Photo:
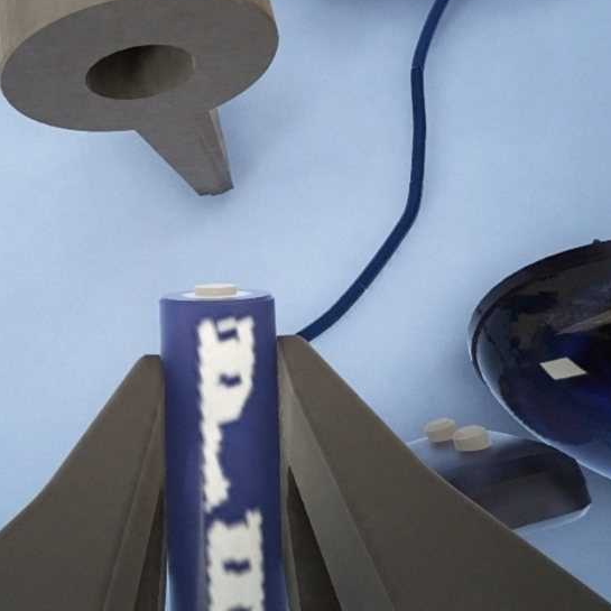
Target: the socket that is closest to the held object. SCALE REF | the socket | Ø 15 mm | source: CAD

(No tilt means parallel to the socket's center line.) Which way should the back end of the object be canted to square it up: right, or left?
It should be canted right.

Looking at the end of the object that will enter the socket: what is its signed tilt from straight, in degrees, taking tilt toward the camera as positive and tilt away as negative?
16°

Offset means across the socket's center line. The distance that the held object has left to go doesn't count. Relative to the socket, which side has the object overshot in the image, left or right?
Right

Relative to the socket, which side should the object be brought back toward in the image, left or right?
Left

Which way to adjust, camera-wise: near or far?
Far.
